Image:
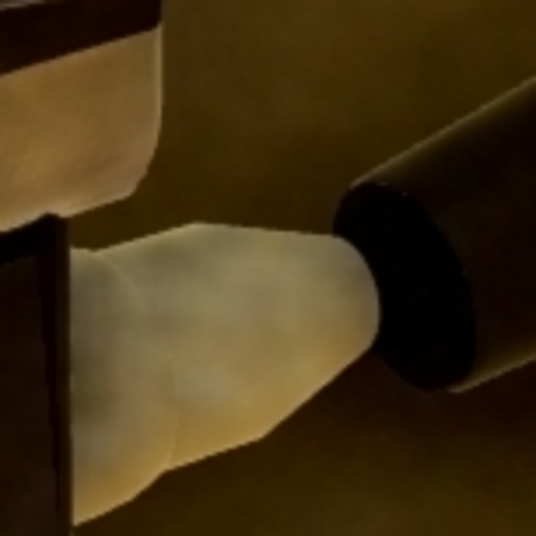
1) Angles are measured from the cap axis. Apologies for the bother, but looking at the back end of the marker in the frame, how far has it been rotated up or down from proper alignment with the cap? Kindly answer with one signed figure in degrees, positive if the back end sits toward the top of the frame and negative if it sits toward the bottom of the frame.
+7°
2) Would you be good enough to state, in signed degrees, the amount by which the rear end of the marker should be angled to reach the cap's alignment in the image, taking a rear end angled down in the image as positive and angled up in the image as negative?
+7°
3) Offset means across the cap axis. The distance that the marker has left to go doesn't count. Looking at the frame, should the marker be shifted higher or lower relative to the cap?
Lower
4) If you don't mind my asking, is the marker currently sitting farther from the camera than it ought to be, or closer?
farther
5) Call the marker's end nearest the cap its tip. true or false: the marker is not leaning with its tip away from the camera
false
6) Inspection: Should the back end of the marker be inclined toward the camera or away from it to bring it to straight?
The back end should be inclined 6° away from the camera.
